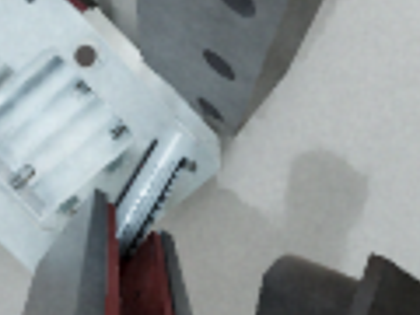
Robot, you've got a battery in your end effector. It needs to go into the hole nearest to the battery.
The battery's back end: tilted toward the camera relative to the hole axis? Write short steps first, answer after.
If it were straight, the battery would be seen about 78° from end-on
It's seen about 87° from end-on
Its back end leans 87 - 78 = 9° away from the camera, so its leading end points toward the camera
=> no
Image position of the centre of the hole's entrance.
(219, 65)
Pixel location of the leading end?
(182, 130)
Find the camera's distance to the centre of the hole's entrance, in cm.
15.4 cm
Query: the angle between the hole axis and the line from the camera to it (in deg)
71 degrees
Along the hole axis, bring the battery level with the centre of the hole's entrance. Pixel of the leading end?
(234, 71)
